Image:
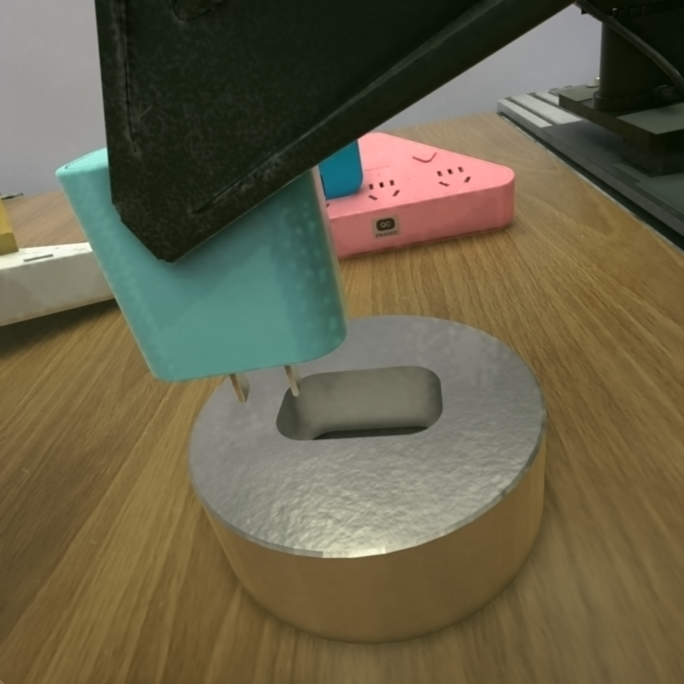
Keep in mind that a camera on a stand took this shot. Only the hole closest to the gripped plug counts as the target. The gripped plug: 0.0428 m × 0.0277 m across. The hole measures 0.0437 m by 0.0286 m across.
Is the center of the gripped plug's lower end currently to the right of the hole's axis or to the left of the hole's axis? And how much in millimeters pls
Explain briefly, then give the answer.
Bottom at [272, 394], hole at [358, 400]
Gap along the axis ≈ 14.6 mm
Pushed straight in, it lands at [286, 439]
Its miss has a component of 79.5 px to the left
Scale that way ≈ 3.87 px/mm
Offset = 79.5 / 3.87 = 20.5 mm
=> Left, 20.5 mm
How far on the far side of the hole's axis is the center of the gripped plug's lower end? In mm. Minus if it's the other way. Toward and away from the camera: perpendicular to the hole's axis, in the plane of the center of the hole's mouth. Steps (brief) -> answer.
Bottom at [272, 394], hole at [358, 400]
Gap along the axis ≈ 14.6 mm
Pushed straight in, it lands at [286, 439]
Its miss has a component of 18.7 px nearer to the camera
Scale that way ≈ 2.45 px/mm
Offset = 18.7 / 2.45 = 7.6 mm
=> -7.6
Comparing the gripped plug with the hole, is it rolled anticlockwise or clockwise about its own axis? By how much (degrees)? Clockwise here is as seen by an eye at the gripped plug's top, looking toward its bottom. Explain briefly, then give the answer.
Across its bottom, its midline runs from [243, 398] to [301, 389]
Matched to the hole, that would run from [243, 396] to [300, 391]
So it's rolled about 6° anticlockwise
=> Anticlockwise, 6 degrees
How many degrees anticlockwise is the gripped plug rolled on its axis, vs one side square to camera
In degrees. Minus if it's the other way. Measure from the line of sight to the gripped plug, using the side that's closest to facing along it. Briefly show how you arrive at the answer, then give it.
Across its bottom, its midline runs from [243, 398] to [301, 389]
Square to the camera, that would run from [243, 404] to [300, 384]
So it's rolled about 19° clockwise
=> -19
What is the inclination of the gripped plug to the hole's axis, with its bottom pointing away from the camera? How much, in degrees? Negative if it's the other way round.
0
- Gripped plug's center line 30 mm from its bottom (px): [233, 280]
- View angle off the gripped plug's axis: 55 degrees
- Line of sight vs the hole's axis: 52 degrees
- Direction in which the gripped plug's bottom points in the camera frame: [0.19, 0.83, 0.52]
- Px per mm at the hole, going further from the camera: 2.3
